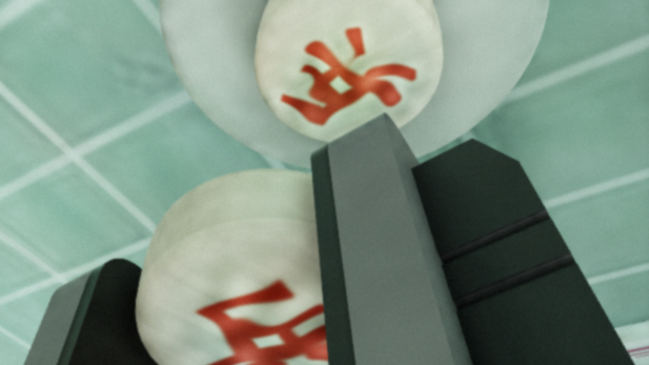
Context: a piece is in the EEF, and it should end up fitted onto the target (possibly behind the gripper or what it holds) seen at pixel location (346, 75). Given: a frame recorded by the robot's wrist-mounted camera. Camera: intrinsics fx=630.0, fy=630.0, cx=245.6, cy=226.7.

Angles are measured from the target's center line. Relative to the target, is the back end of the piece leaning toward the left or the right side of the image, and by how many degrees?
Toward the right side, 4 degrees
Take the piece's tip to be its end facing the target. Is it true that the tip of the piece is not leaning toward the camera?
Yes
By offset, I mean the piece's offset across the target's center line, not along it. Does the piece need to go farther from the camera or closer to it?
Closer to the camera, by 2 mm.
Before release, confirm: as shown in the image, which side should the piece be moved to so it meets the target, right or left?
Right
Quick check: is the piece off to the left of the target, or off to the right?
It's off to the left.
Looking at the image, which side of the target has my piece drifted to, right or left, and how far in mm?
Left, 7 mm
